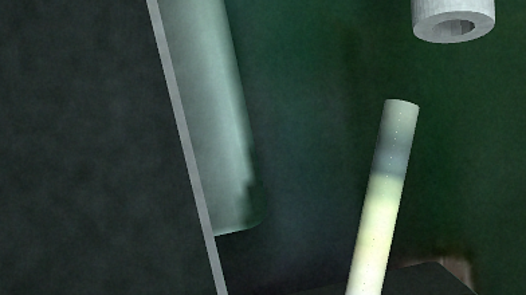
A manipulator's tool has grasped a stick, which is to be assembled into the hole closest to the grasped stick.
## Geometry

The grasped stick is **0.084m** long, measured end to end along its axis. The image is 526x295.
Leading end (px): [402, 104]
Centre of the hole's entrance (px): [453, 28]
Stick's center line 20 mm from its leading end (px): [372, 247]
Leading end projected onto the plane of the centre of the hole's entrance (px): [399, 40]
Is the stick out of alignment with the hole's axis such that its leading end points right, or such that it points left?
Right
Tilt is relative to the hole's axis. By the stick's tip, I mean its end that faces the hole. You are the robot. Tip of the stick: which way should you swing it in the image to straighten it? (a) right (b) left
b
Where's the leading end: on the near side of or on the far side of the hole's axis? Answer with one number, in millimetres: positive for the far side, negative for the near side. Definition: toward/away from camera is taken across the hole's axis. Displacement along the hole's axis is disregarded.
2.9
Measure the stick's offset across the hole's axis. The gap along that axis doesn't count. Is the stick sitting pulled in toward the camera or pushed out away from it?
Pushed out away from the camera, 2.9 mm.
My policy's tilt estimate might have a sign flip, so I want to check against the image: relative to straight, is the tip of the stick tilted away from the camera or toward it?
The tip is tilted toward the camera.
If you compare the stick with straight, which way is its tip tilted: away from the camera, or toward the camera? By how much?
Toward the camera, 2 degrees
